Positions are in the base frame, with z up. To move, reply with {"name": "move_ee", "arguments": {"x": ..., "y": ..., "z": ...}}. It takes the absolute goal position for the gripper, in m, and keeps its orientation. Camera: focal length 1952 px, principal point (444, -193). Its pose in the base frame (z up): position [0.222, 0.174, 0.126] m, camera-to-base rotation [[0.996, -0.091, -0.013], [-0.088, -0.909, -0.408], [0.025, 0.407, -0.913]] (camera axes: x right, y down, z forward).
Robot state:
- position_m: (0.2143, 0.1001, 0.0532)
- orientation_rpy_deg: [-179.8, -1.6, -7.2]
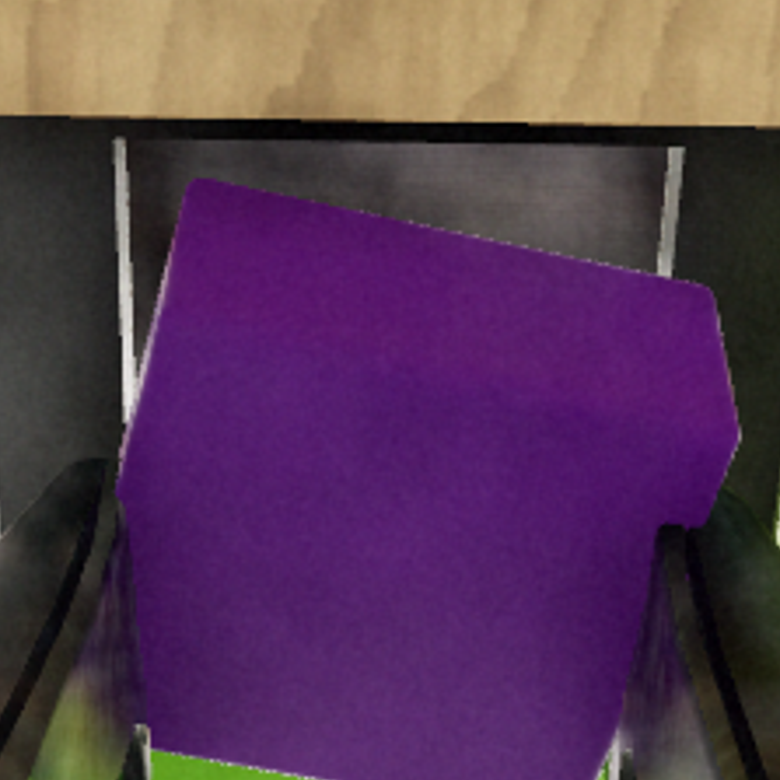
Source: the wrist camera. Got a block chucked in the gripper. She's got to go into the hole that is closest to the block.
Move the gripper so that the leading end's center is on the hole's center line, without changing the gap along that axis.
{"name": "move_ee", "arguments": {"x": 0.2144, "y": 0.1001, "z": 0.0532}}

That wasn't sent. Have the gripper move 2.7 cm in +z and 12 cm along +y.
{"name": "move_ee", "arguments": {"x": 0.2143, "y": 0.2201, "z": 0.0802}}
